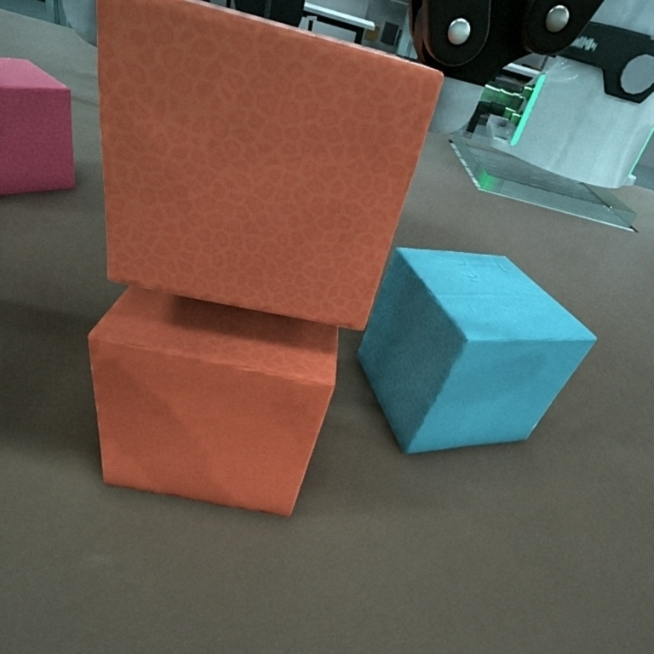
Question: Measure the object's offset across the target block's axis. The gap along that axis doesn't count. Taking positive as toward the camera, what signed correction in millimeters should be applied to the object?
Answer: +4.8 mm
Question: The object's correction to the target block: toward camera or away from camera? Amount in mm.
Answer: Toward camera, 4.8 mm.
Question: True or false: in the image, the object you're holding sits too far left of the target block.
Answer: False
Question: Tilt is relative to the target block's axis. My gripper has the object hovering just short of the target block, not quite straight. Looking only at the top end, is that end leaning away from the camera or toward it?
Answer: Away from the camera.
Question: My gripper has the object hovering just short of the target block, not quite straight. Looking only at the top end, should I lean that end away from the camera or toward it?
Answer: Toward the camera.
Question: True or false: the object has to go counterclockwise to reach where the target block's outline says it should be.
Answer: False.
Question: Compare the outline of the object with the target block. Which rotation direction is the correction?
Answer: Clockwise
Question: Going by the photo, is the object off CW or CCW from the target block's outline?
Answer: It's off 4.5° CCW.
